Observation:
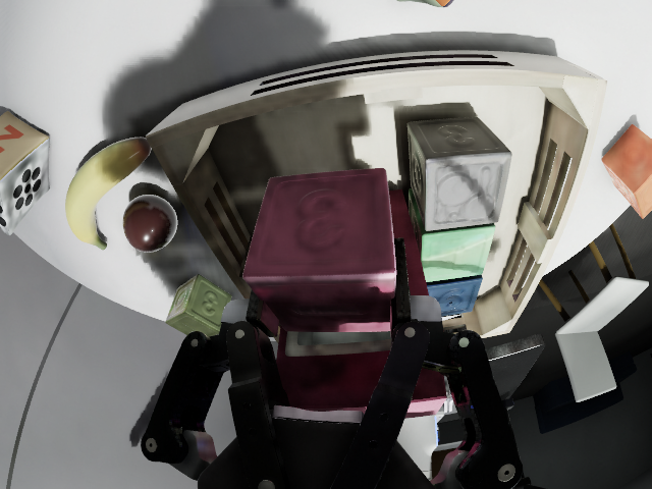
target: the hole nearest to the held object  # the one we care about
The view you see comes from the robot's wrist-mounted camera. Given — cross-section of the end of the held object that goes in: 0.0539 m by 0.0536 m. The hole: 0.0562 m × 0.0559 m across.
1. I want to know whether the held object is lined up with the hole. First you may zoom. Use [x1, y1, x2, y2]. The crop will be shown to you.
[200, 180, 450, 430]
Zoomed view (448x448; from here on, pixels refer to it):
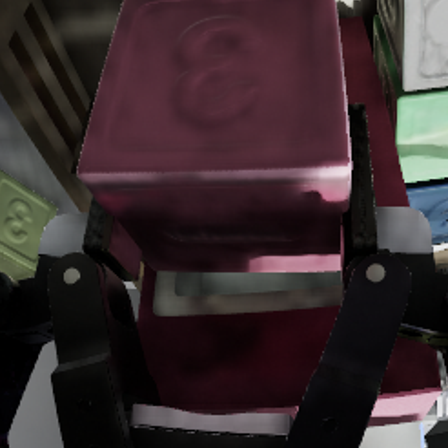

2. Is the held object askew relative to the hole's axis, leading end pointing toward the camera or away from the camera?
away

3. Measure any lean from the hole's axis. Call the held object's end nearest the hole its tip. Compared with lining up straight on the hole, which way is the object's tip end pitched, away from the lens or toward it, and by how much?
Away from the lens, 8°

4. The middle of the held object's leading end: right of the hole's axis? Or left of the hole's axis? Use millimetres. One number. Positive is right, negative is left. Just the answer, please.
-3.3

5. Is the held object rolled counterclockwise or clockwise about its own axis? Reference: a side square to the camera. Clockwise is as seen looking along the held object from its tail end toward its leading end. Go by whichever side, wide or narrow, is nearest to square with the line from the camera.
clockwise

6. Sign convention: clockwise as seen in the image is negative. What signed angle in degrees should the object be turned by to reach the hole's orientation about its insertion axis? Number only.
3

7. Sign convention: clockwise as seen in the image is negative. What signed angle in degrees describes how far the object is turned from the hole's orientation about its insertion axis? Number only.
-3

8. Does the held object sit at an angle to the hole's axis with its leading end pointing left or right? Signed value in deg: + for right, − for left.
0

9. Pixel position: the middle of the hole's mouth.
(267, 210)

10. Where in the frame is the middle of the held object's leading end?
(250, 188)

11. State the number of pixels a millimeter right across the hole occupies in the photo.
3.2

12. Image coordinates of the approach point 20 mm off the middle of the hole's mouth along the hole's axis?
(257, 171)

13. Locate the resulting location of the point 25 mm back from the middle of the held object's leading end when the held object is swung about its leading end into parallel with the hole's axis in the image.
(234, 131)

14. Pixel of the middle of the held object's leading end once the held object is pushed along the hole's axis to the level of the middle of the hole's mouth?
(257, 212)
